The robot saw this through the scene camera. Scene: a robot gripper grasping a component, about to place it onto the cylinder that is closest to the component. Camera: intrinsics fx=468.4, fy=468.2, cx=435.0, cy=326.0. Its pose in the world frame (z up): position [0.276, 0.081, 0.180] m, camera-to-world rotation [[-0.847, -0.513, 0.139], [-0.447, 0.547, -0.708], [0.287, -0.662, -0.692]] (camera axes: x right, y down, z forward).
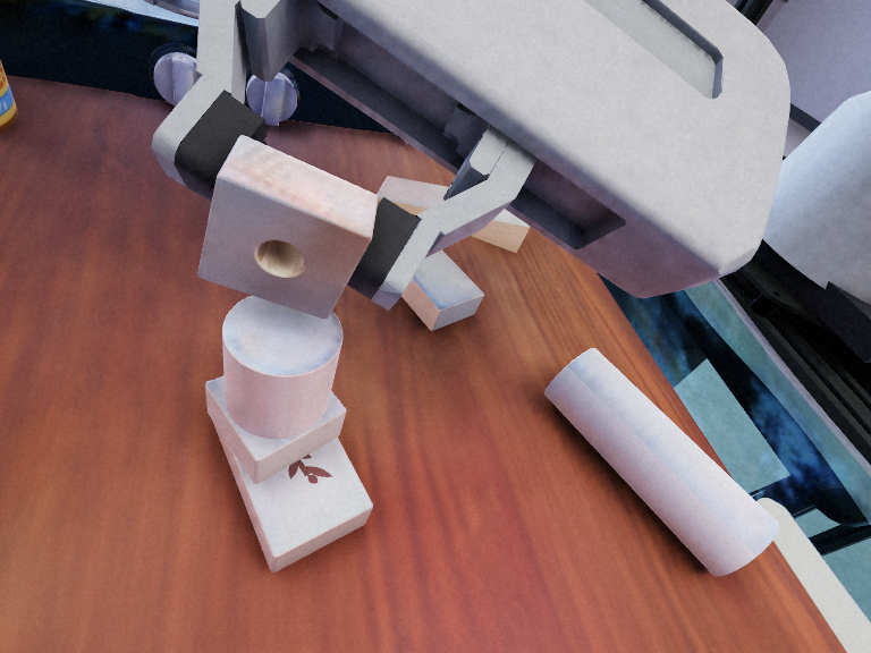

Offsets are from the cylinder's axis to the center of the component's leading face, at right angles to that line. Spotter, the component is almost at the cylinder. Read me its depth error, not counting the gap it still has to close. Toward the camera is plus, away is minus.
-4.8 mm

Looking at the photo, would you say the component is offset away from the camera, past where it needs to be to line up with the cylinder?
Yes

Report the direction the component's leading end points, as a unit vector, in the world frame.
[0.21, 0.03, -0.98]

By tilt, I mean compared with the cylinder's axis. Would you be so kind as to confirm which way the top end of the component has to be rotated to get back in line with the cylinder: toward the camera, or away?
Away

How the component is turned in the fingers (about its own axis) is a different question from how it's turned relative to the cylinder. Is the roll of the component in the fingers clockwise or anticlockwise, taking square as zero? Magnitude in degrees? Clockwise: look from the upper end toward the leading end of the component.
16 degrees anticlockwise

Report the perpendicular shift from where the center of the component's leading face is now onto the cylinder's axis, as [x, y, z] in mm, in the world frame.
[-6.0, 1.4, 0.0]

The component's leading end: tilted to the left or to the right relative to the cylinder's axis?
left

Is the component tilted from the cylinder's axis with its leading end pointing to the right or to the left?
left

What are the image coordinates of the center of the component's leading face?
(272,278)

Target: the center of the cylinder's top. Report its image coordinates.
(285,329)

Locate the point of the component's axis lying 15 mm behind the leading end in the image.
(288,234)

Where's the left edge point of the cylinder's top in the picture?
(221,324)

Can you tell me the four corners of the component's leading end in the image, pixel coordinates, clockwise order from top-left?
(217,235), (336,278), (326,321), (195,278)

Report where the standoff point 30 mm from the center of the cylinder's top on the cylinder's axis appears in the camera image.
(294,234)

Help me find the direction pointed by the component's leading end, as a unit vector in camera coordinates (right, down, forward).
[-0.47, 0.56, 0.68]

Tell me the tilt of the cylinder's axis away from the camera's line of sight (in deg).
41

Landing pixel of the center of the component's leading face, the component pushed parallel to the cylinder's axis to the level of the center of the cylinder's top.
(270,314)

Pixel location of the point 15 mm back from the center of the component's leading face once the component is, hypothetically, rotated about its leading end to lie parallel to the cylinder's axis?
(275,227)
